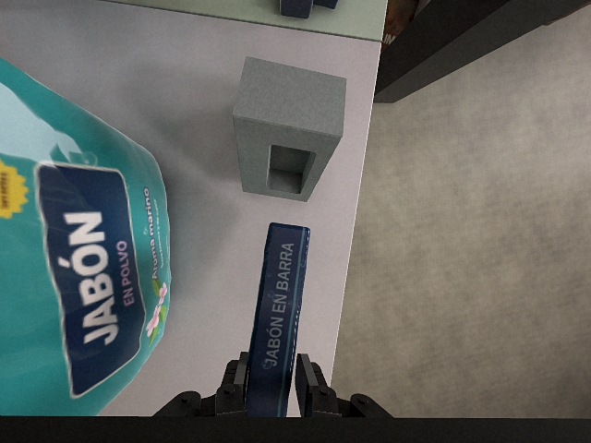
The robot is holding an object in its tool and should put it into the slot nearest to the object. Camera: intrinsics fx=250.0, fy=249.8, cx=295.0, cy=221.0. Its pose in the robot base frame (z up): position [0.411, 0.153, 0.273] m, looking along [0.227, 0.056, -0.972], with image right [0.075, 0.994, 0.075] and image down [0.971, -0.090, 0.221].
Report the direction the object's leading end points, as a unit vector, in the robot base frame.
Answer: [-0.91, 0.23, -0.35]

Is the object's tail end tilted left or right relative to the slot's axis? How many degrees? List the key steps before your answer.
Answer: Leading end at [286, 228]
50 mm back along its center line: [277, 294]
If it were straight, that would be at [277, 295]
The difference has a component of 0.9 px left
At about 1.38 px/mm, that's 0.9 / 1.38 = 0.7 mm
Its tail end leans asin(0.7 / 50) = 1° that way, so its leading end points right
So: Left, 1°

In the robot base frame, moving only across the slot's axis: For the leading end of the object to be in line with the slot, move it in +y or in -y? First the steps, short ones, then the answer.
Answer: Move right ≈ -4.8 mm, along [0.21, 0.98, 0.06]
Move away from the camera ≈ -18.3 mm, along [0.49, -0.05, -0.87]
y: -4.8 × 0.98 + -18.3 × -0.05 = -3.8 mm
So: -y

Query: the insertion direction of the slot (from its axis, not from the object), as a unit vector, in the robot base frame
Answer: [-0.84, 0.22, -0.49]

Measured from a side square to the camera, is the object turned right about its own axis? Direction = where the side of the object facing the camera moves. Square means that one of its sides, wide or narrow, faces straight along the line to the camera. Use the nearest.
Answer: Yes

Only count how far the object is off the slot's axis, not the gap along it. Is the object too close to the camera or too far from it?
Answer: Too far

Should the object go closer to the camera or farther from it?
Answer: Closer

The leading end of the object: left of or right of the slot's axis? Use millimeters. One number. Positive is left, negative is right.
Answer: -4.8

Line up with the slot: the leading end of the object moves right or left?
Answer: Left

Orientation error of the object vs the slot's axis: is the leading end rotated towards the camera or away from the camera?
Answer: Towards

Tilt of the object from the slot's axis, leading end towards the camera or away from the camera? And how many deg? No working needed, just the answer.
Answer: Towards, 9°
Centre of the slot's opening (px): [287, 173]
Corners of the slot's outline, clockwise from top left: [269, 143], [318, 152], [300, 194], [265, 188]
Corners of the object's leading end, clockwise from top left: [270, 220], [311, 226], [298, 234], [268, 229]
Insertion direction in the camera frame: [0.11, -0.95, 0.30]
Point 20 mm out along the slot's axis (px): [284, 198]
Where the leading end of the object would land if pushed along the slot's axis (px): [292, 185]
